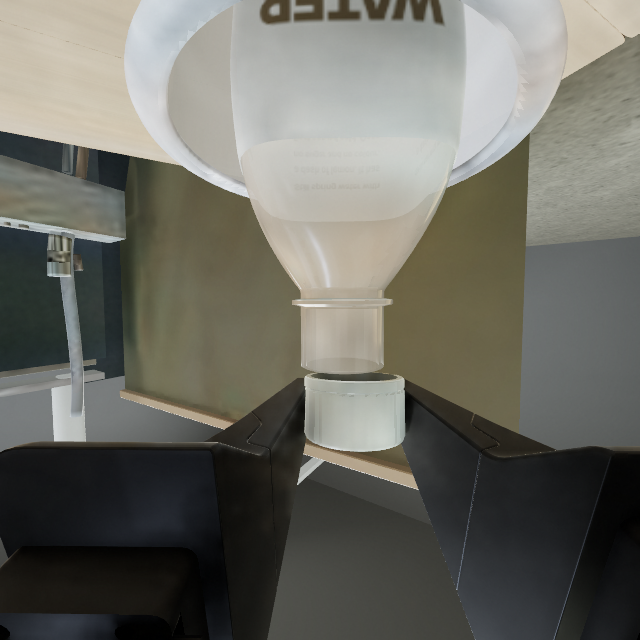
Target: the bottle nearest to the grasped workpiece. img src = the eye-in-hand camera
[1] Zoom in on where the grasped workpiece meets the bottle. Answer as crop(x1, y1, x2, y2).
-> crop(280, 310, 480, 510)
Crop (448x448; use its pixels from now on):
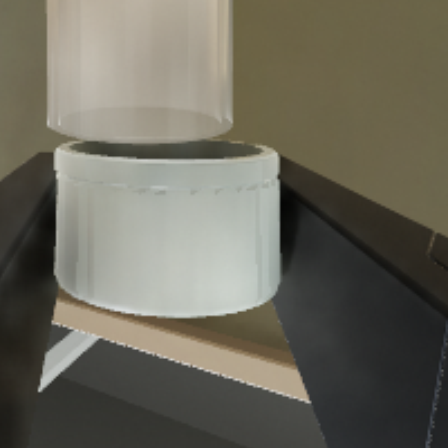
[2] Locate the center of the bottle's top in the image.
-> (139, 122)
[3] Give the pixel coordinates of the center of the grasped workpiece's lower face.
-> (164, 147)
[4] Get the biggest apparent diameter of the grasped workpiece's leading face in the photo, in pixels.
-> 223
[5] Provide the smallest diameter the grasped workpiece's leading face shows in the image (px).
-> 25
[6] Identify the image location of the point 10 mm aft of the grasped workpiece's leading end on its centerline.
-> (164, 216)
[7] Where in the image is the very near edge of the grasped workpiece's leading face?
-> (166, 161)
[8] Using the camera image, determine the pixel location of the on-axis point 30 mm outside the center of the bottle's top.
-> (138, 336)
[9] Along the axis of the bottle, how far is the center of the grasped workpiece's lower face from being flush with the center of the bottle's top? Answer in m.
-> 0.0053 m
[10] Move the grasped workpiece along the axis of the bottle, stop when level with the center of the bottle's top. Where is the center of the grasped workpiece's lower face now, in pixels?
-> (164, 111)
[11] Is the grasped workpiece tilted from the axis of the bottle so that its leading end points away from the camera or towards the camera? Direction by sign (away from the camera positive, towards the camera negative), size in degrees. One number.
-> 8
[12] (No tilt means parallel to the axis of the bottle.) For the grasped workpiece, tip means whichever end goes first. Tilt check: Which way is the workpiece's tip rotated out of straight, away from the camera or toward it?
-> The tip is rotated 8° away from the camera.
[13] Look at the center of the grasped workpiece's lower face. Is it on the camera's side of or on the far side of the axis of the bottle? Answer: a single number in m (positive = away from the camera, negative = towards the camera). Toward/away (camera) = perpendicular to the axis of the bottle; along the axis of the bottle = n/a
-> 0.0078
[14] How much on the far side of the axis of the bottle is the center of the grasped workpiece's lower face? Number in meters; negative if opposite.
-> 0.0078
